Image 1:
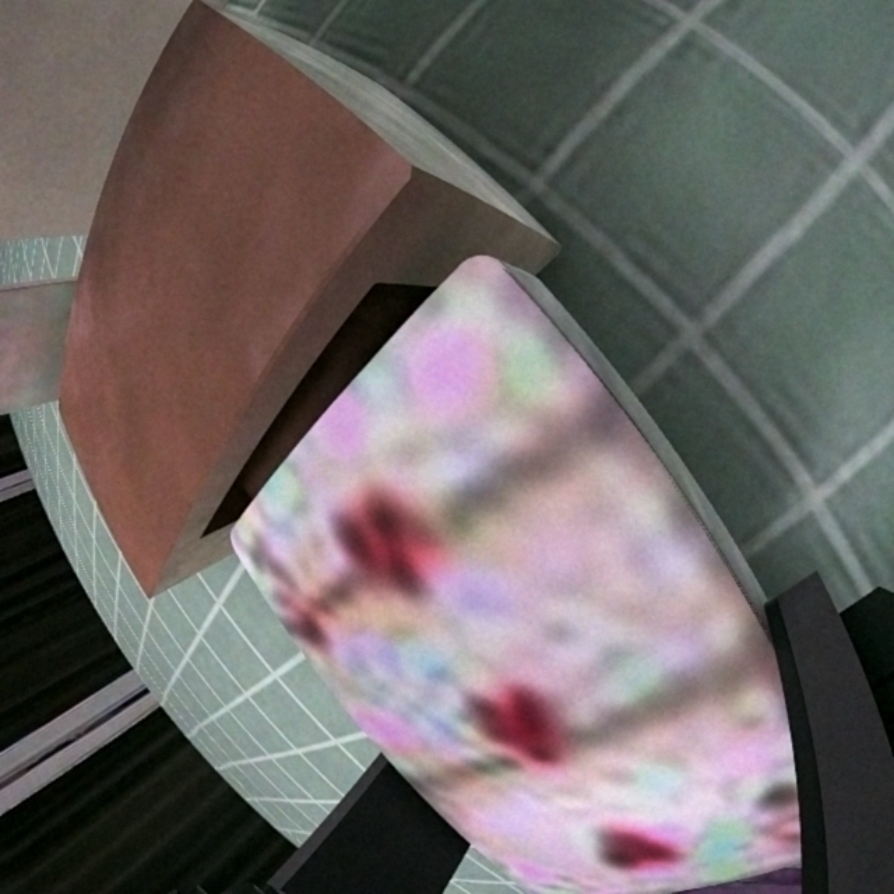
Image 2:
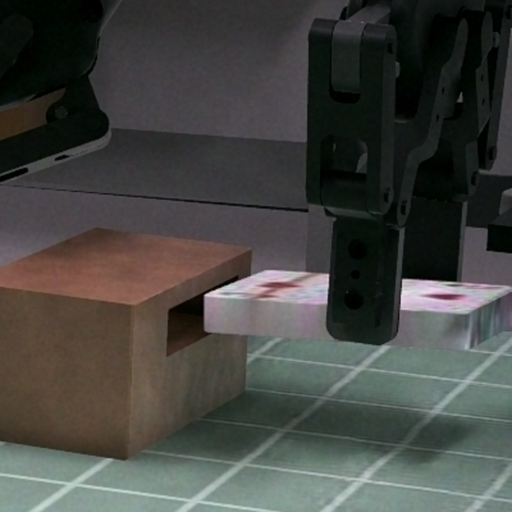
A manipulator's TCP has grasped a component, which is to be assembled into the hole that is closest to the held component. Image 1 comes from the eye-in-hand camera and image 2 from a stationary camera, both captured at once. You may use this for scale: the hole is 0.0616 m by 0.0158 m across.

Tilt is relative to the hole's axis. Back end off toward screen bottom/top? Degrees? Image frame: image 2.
Toward screen top, 3°
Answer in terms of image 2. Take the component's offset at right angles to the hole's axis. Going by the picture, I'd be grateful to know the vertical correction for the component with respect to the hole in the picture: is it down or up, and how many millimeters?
Down, 6.3 mm
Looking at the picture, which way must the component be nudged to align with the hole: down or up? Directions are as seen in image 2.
Down
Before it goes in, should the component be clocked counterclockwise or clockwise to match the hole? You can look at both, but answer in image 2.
counterclockwise
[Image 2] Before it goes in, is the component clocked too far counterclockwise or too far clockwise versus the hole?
clockwise
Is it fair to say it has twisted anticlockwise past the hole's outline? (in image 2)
No
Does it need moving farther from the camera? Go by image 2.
No.
